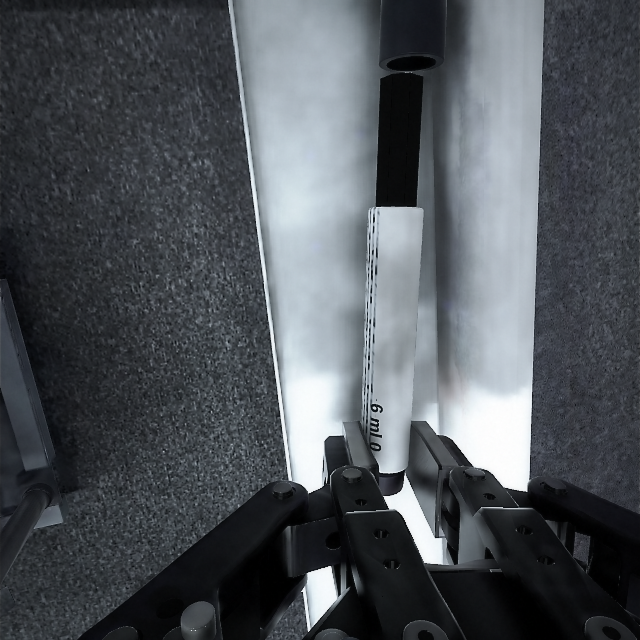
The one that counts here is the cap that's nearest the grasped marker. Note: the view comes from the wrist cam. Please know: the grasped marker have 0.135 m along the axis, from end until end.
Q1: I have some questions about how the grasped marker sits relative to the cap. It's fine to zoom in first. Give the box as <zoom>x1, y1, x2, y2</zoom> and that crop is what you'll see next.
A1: <zoom>310, 20, 520, 230</zoom>
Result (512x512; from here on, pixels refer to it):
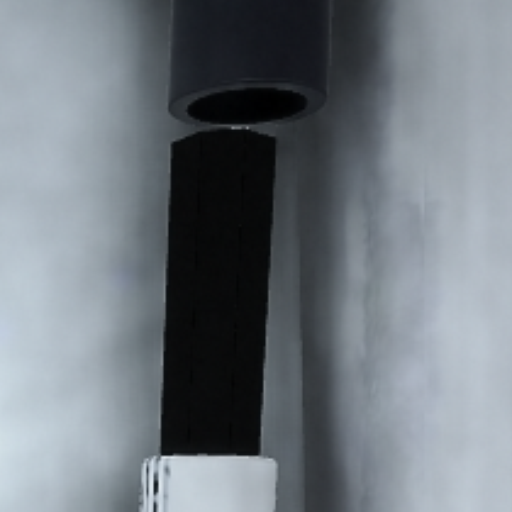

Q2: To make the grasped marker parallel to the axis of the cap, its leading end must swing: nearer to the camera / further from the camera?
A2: nearer

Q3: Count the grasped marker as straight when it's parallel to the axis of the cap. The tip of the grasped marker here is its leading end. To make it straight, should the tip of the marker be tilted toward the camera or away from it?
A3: The tip should be tilted 4° toward the camera.

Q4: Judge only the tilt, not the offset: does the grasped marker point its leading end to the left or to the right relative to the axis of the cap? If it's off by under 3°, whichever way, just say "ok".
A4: ok

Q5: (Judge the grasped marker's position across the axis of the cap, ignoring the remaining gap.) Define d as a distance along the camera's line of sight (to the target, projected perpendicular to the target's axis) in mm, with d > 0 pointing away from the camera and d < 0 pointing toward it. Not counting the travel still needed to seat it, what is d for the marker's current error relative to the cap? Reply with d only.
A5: -2.7

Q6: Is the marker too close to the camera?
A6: Yes.

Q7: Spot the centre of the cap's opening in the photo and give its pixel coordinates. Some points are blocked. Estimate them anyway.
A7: (246, 104)

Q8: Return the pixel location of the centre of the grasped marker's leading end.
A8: (223, 147)

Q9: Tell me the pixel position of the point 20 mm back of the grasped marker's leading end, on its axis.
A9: (215, 314)

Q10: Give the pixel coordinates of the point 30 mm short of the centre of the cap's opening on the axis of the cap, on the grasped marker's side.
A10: (237, 352)

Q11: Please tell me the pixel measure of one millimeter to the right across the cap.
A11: 8.0

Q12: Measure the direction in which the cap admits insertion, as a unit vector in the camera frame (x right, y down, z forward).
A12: [-0.01, -0.97, -0.25]

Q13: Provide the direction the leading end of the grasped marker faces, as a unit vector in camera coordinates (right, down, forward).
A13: [0.02, -0.98, -0.18]

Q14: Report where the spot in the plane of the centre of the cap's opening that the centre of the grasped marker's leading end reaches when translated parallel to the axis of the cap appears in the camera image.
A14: (225, 98)
